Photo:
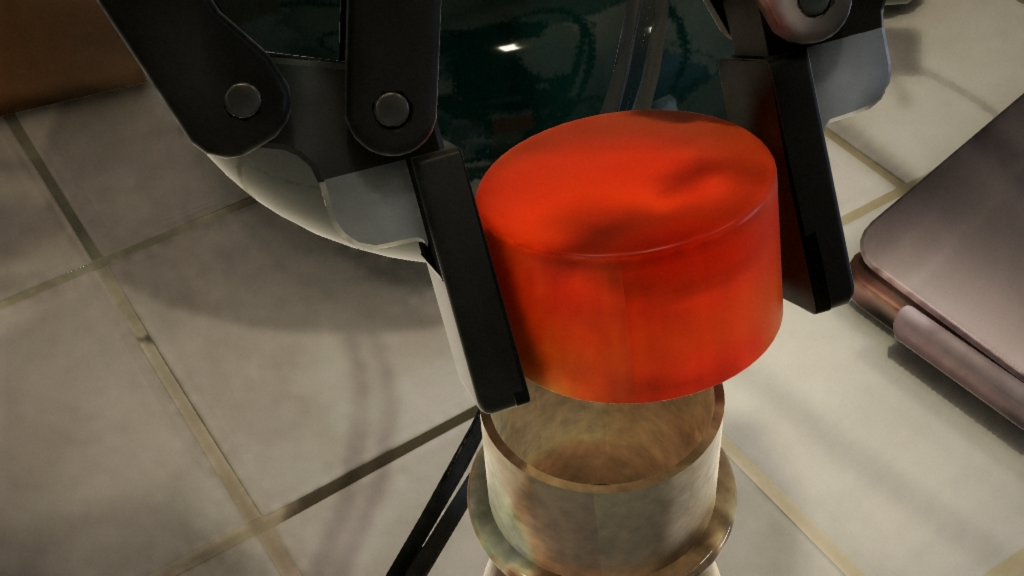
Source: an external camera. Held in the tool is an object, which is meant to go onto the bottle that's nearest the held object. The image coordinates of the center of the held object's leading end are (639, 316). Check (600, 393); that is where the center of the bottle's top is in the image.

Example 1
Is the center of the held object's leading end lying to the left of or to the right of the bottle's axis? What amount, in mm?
6 mm right

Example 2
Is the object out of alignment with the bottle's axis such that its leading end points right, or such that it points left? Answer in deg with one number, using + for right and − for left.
+7

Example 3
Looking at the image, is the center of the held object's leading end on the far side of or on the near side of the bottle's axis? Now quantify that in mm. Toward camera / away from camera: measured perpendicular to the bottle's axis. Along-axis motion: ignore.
7 mm to the far side

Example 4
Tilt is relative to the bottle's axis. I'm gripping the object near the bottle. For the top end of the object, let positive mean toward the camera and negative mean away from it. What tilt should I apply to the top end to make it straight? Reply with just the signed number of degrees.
11

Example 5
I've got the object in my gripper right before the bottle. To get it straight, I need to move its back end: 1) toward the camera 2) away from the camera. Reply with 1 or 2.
1

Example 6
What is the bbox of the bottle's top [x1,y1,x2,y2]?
[478, 307, 724, 493]

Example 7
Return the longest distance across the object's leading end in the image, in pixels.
283

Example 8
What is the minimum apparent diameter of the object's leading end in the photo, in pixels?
161

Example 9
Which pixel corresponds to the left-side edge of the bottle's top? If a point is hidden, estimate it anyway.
(478, 391)

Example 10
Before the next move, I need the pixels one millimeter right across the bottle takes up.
6.5

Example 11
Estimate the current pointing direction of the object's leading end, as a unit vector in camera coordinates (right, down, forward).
[0.15, 0.83, 0.54]

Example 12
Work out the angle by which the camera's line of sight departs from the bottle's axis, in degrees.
41

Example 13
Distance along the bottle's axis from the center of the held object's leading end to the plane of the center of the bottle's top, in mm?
10 mm

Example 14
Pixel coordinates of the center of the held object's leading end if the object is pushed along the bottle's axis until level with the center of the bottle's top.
(638, 362)
